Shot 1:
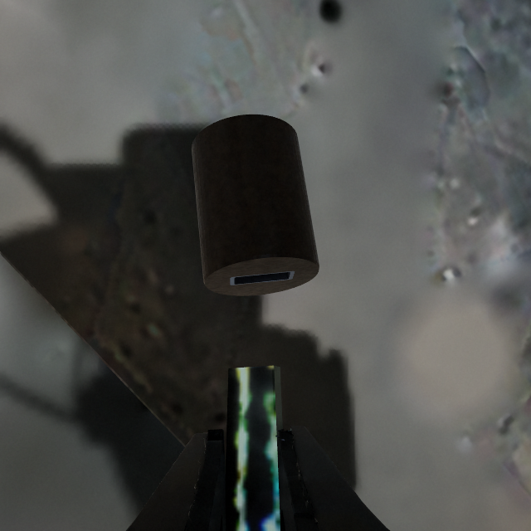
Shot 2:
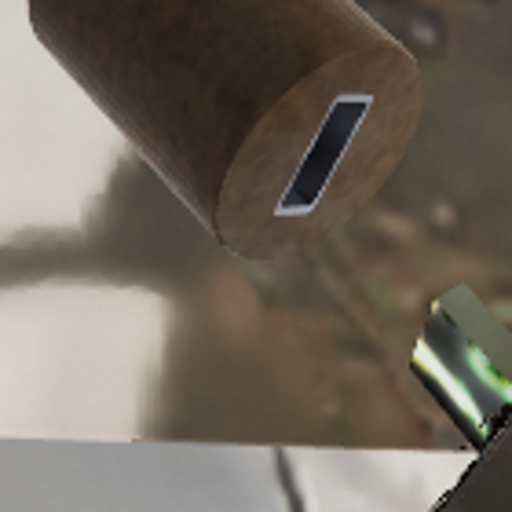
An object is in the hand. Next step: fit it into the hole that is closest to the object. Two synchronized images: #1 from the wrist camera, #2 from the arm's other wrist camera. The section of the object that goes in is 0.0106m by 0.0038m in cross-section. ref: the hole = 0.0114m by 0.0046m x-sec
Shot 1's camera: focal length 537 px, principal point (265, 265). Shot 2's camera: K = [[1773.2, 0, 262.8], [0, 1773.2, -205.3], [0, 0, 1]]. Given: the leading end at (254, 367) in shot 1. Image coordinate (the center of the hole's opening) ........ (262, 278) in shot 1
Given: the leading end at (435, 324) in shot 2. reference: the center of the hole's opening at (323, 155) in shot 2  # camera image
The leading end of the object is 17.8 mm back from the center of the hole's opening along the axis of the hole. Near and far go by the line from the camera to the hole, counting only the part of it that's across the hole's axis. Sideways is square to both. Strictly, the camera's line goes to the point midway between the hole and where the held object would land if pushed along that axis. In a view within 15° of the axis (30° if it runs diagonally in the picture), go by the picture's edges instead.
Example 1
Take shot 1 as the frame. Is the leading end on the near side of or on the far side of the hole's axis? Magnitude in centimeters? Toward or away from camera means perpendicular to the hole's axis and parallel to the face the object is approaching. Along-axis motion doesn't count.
Near side, 0.05 cm
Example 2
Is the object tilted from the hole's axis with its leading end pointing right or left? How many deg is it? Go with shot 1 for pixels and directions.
Right, 6 degrees
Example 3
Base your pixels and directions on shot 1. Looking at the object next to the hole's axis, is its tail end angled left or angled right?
Left
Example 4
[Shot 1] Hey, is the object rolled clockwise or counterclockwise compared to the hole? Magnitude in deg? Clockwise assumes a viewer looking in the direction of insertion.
Counterclockwise, 26 degrees
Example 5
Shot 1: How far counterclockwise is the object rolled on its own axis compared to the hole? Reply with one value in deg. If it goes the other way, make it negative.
26
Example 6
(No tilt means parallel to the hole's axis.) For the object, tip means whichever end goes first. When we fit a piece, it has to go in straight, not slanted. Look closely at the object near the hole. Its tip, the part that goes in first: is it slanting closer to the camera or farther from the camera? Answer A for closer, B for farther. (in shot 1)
A
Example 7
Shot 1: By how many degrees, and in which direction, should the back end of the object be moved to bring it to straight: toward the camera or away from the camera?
3°, toward the camera
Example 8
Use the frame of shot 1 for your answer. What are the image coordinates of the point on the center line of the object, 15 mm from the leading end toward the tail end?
(254, 450)
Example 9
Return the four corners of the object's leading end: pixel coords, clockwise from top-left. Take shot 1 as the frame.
(227, 367), (273, 365), (280, 367), (236, 369)
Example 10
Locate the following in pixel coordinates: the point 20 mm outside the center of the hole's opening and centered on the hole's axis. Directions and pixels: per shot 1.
(274, 376)
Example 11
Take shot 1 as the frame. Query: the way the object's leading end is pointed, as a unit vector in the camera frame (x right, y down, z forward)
[-0.01, -0.96, 0.29]
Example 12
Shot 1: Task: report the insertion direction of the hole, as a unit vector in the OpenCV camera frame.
[-0.12, -0.93, 0.34]
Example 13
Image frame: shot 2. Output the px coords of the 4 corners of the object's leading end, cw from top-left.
(432, 300), (466, 280), (439, 347), (406, 367)
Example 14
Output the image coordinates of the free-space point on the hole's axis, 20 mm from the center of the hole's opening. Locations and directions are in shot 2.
(475, 306)
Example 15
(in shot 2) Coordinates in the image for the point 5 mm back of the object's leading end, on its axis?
(475, 370)
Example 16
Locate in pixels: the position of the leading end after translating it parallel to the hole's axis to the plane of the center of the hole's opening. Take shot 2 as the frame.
(303, 189)
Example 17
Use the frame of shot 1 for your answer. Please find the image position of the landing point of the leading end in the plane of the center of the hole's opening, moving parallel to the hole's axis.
(243, 279)
